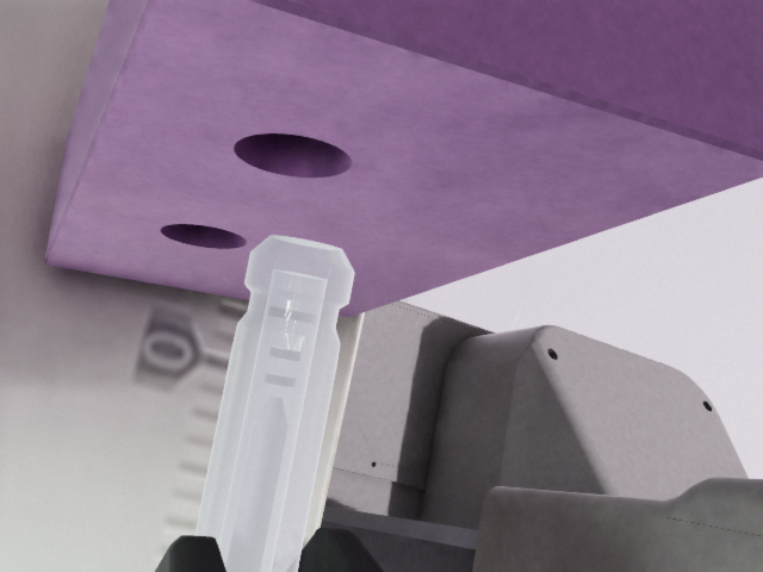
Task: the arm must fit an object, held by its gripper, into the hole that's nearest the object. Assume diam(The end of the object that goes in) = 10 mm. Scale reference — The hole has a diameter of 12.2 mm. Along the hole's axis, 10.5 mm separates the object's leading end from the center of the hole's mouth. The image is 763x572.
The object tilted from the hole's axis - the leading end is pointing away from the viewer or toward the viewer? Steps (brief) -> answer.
If it were straight, the object would be seen about 75° from end-on
It's seen about 85° from end-on
Its rear end leans 85 - 75 = 10° away from the viewer, so its leading end points toward the viewer
So: Toward
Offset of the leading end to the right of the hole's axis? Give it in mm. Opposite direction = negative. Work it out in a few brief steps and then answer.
Leading end at (306, 243), hole at (293, 157)
Gap along the axis ≈ 10.5 mm
Pushed straight in, it lands at (318, 139)
Its miss has a component of 23.1 px to the right
Scale that way ≈ 10.04 px/mm
Offset = 23.1 / 10.04 = 2.3 mm
So: 2.3
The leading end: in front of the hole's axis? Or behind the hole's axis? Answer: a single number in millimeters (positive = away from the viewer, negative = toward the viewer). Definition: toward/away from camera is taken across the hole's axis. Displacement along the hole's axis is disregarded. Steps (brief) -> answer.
Leading end at (306, 243), hole at (293, 157)
Gap along the axis ≈ 10.5 mm
Pushed straight in, it lands at (318, 139)
Its miss has a component of 20.9 px toward the viewer
Scale that way ≈ 3.6 px/mm
Offset = 20.9 / 3.6 = 5.8 mm
So: -5.8
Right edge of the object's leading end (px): (355, 252)
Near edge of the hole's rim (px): (295, 134)
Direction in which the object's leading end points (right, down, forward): [0.19, -0.98, 0.05]
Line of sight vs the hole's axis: 70°
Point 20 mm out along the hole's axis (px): (269, 348)
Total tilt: 11°
